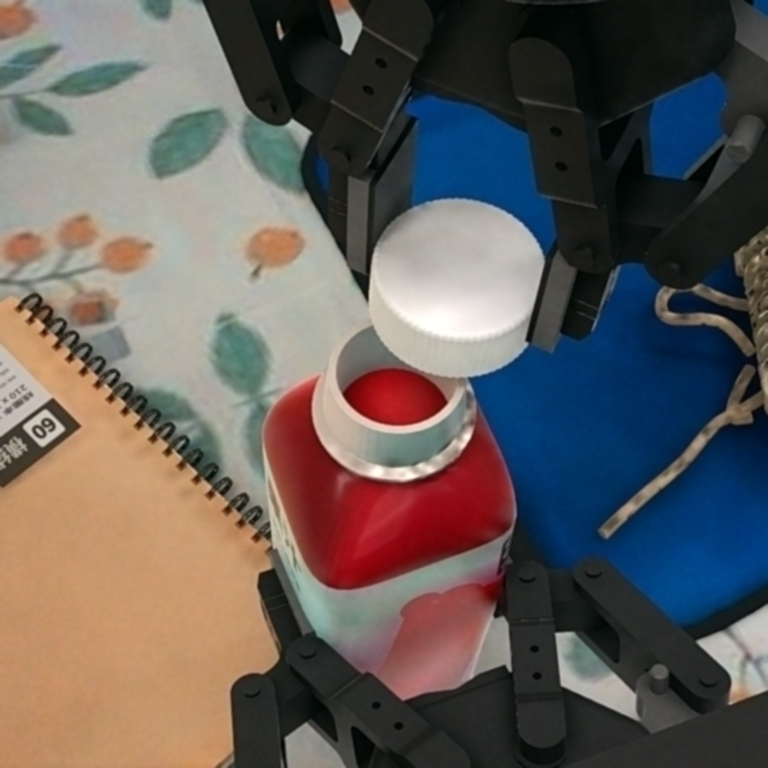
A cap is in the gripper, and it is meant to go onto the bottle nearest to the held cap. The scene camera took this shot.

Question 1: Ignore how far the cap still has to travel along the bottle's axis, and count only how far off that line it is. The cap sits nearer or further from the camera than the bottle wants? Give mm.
Further, 16.5 mm.
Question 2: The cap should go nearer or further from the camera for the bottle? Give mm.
Nearer, 16.5 mm.
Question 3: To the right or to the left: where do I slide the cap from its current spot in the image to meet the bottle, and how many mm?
To the left, 11.5 mm
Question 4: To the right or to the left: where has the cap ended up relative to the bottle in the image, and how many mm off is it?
To the right, 11.5 mm
